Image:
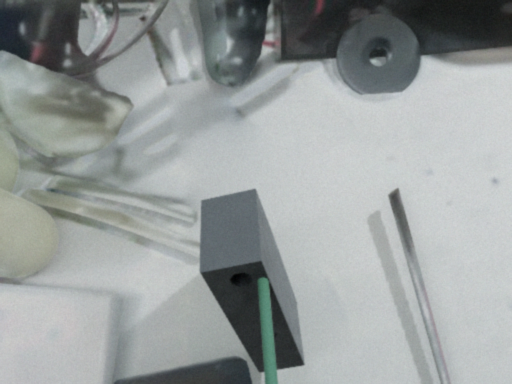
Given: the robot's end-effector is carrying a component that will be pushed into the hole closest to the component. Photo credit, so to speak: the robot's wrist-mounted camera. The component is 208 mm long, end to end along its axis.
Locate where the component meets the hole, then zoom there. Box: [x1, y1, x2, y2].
[220, 240, 320, 340]
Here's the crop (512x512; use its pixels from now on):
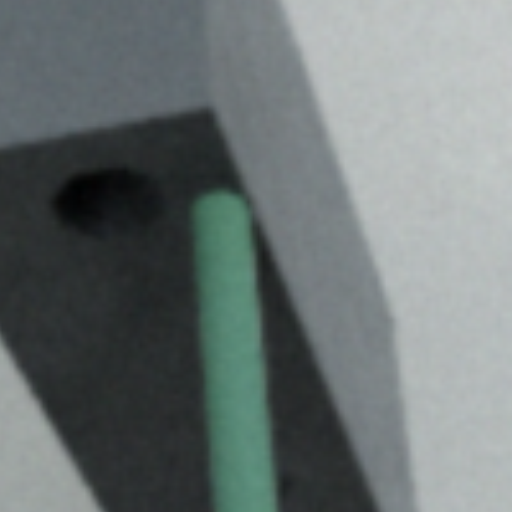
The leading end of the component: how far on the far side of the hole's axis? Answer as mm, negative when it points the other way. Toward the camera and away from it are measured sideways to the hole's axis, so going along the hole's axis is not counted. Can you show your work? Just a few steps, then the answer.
Leading end at (221, 208), hole at (110, 205)
Gap along the axis ≈ 0.6 mm
Pushed straight in, it lands at (220, 202)
Its miss has a component of 4.6 px away from the camera
Scale that way ≈ 6.93 px/mm
Offset = 4.6 / 6.93 = 0.7 mm
So: +0.7
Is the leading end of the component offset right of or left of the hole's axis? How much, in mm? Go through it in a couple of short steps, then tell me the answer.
Leading end at (221, 208), hole at (110, 205)
Gap along the axis ≈ 0.6 mm
Pushed straight in, it lands at (220, 202)
Its miss has a component of 110.1 px right
Scale that way ≈ 12.32 px/mm
Offset = 110.1 / 12.32 = 8.9 mm
So: 8.9 mm right
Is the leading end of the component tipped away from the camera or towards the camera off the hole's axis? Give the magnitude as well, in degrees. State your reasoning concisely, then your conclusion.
If it were straight, the component would be seen about 57° from end-on
It's seen about 57° from end-on
Its tail end leans 57 - 57 = 0°
So: 0°
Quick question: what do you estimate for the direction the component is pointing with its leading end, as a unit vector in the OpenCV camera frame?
[-0.06, -0.73, 0.68]
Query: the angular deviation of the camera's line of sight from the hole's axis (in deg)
56
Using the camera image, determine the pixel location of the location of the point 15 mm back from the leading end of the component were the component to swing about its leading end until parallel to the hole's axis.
(234, 373)
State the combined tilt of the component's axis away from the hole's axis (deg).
1
